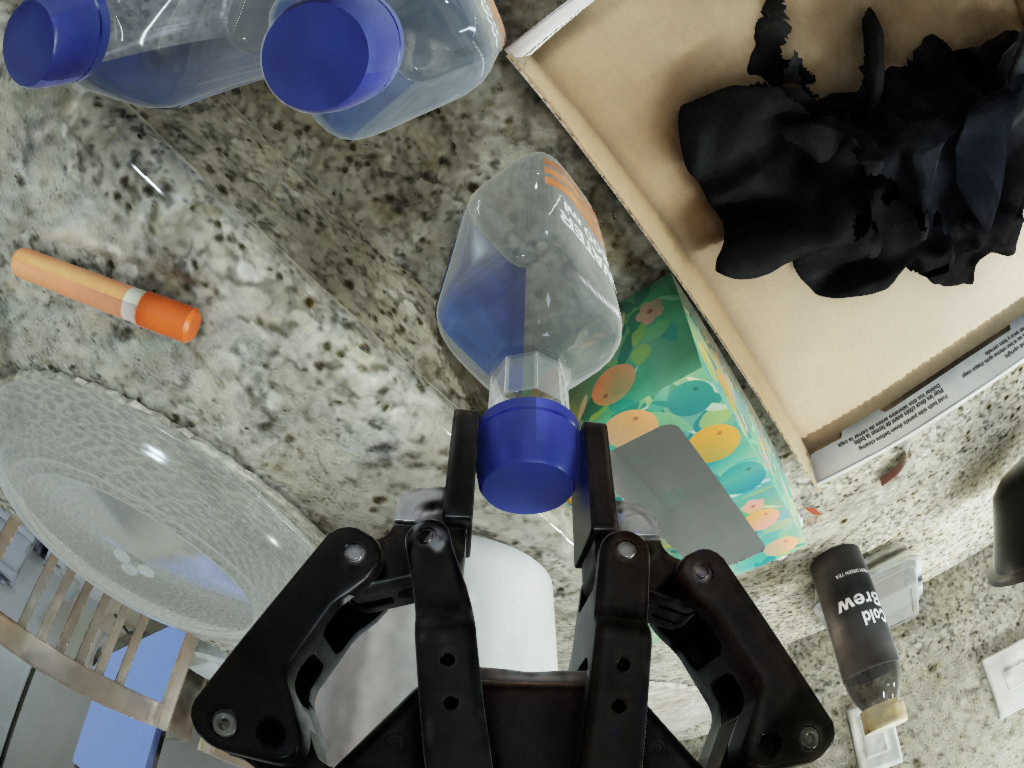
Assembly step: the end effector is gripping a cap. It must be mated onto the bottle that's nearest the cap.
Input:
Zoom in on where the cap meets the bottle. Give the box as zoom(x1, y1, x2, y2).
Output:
zoom(400, 350, 600, 550)
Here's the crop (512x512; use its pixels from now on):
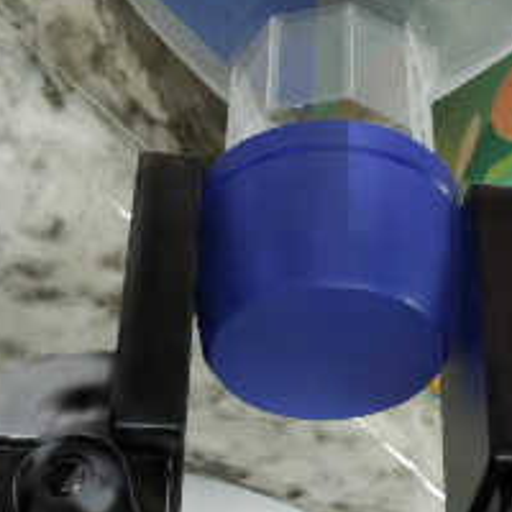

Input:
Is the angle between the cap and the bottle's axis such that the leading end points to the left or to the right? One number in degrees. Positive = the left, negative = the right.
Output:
+1

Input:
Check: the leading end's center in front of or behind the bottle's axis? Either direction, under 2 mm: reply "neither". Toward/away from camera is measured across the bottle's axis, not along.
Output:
neither

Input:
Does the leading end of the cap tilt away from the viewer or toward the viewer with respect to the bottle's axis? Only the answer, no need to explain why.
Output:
toward

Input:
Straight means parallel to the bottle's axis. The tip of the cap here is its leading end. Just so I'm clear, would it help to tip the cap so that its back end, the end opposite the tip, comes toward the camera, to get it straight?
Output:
Yes
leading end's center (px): [326, 209]
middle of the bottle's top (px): [330, 170]
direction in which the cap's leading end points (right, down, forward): [0.01, -0.68, 0.73]
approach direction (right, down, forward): [0.03, -0.64, 0.77]
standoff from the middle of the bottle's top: 6.9 mm
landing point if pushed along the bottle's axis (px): [326, 169]
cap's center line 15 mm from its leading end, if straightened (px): [325, 305]
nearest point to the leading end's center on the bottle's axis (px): [330, 210]
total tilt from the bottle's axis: 4 degrees
